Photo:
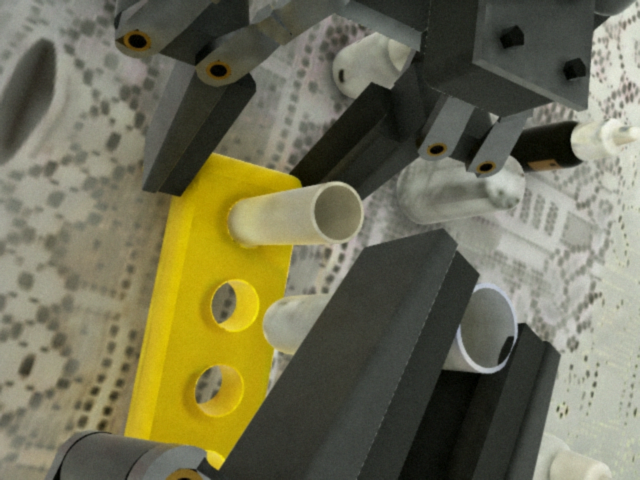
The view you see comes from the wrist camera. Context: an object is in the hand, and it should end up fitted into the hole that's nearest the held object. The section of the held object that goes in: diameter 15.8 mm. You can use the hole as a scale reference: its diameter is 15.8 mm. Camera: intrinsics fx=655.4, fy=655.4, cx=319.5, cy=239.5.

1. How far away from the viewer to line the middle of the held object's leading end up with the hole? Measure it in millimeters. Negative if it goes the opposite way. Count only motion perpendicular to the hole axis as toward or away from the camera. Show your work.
Leading end at [280, 324], hole at [235, 305]
Gap along the axis ≈ 30.0 mm
Pushed straight in, it lands at [238, 315]
Its miss has a component of 5.0 px away from the viewer
Scale that way ≈ 2.86 px/mm
Offset = 5.0 / 2.86 = 1.7 mm
Answer: -1.7

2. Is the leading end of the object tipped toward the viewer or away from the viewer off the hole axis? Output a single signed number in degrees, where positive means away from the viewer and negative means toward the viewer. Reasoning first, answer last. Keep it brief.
If it were straight, the object would be seen about 28° from end-on
It's seen about 31° from end-on
Its tail end leans 31 - 28 = 3° away from the viewer, so its leading end points toward the viewer
Answer: -3

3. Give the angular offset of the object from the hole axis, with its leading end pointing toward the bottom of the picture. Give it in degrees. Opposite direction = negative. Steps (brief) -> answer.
Leading end at [280, 324]
50 mm back along its center line: [397, 326]
If it were straight, that would be at [385, 348]
The difference has a component of 24.5 px toward the top of the picture
At about 4.61 px/mm, that's 24.5 / 4.61 = 5.3 mm
Its tail end leans asin(5.3 / 50) = 6° that way, so its leading end points toward the bottom of the picture
Answer: +6
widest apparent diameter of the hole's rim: 50 px
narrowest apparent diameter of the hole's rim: 45 px
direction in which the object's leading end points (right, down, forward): [-0.56, 0.10, 0.82]
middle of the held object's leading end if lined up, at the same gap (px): [277, 313]
